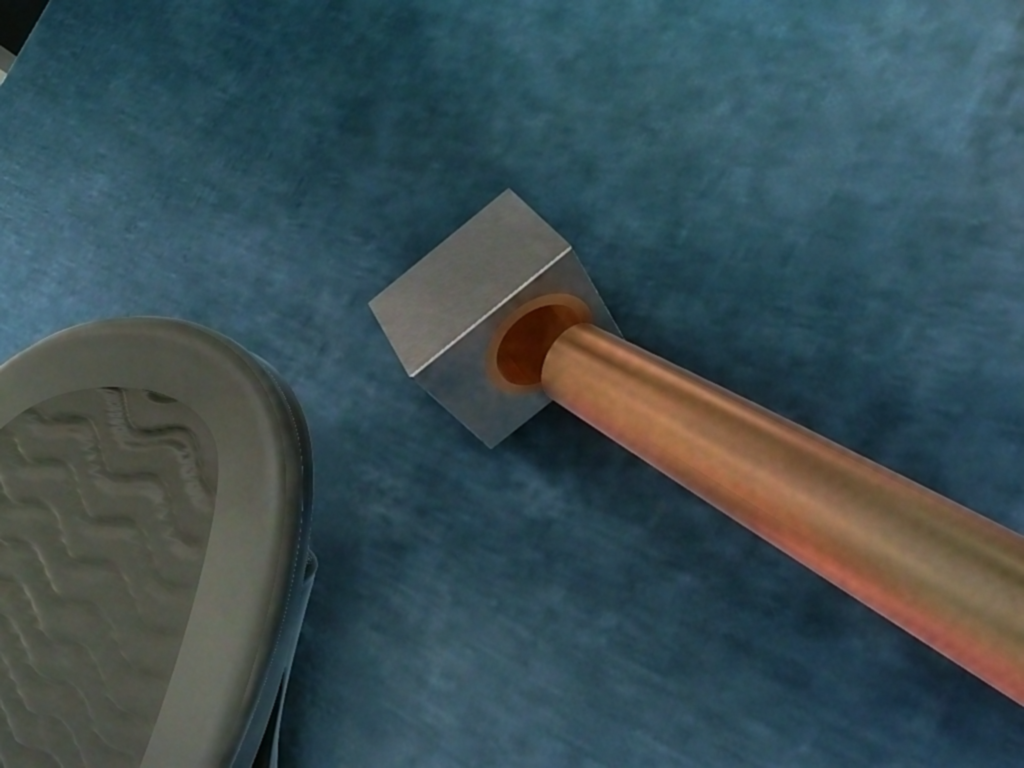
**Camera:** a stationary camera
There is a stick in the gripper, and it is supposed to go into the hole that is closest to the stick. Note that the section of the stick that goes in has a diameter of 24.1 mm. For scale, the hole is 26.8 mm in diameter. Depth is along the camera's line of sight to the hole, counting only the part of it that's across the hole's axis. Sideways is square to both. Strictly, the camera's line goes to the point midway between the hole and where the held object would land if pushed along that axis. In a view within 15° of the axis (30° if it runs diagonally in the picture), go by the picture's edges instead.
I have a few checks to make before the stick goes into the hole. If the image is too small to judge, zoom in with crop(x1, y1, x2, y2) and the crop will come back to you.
crop(410, 240, 830, 660)
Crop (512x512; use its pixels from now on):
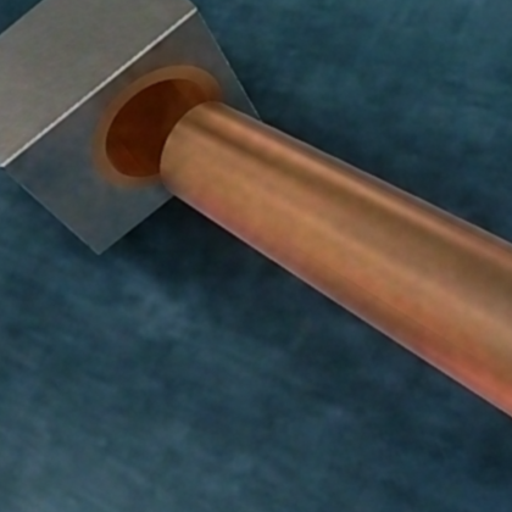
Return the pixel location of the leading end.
(196, 147)
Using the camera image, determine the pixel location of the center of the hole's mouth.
(159, 129)
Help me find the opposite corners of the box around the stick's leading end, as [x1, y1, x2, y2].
[158, 100, 231, 193]
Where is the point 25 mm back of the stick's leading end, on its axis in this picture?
(281, 196)
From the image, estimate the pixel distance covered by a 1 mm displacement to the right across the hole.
4.5
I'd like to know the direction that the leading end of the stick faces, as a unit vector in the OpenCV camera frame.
[-0.64, -0.42, 0.64]
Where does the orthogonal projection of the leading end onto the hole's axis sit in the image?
(170, 142)
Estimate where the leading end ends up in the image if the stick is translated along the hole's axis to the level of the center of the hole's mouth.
(185, 135)
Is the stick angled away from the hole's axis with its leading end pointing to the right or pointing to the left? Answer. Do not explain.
left
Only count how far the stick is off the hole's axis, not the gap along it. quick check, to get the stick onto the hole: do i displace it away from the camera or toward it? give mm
toward the camera, 7.2 mm
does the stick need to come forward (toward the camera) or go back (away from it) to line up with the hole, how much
forward, 7.2 mm
